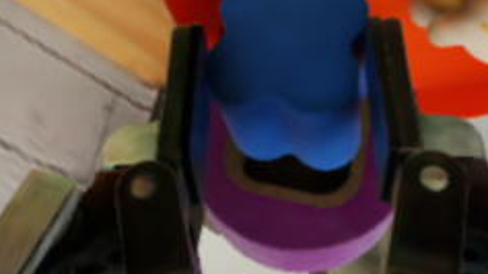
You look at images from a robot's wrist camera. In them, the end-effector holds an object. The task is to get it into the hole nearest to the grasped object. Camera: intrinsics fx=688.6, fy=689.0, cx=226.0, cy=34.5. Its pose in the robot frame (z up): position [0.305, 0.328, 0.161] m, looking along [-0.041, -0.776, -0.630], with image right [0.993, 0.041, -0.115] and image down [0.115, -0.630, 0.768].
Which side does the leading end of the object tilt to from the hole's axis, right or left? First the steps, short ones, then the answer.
Leading end at [300, 104]
30 mm back along its center line: [290, 56]
If it were straight, that would be at [299, 57]
The difference has a component of 9.6 px left
At about 4.13 px/mm, that's 9.6 / 4.13 = 2.3 mm
Its back end leans asin(2.3 / 30) = 4° that way, so its leading end points right
=> right

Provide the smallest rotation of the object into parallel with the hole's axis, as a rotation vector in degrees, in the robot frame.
[0, 1, -4]

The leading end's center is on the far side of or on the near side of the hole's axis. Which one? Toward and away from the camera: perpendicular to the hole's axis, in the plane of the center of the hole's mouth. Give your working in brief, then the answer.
Leading end at [300, 104], hole at [298, 133]
Gap along the axis ≈ 32.5 mm
Pushed straight in, it lands at [300, 143]
Its miss has a component of 10.6 px to the near side
Scale that way ≈ 2.94 px/mm
Offset = 10.6 / 2.94 = 3.6 mm
=> near side

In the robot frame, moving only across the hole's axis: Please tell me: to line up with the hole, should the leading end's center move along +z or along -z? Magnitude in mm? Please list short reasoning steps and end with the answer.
Move right ≈ -0.8 mm, along [0.99, 0.13, -0.06]
Move to the far side ≈ 3.6 mm, along [-0.09, 0.19, -0.98]
z: -0.8 × -0.06 + 3.6 × -0.98 = -3.5 mm
=> 3.5 mm -z

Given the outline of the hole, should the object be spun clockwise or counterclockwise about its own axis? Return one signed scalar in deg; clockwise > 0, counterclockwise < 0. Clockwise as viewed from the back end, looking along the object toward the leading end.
+1

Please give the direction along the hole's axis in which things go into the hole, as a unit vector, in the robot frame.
[0.12, -0.97, -0.20]

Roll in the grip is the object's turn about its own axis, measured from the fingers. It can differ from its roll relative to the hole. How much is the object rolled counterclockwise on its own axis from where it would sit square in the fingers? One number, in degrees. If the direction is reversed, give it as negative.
-12
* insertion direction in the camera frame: [0.10, 0.47, 0.87]
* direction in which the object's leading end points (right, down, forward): [0.18, 0.48, 0.86]
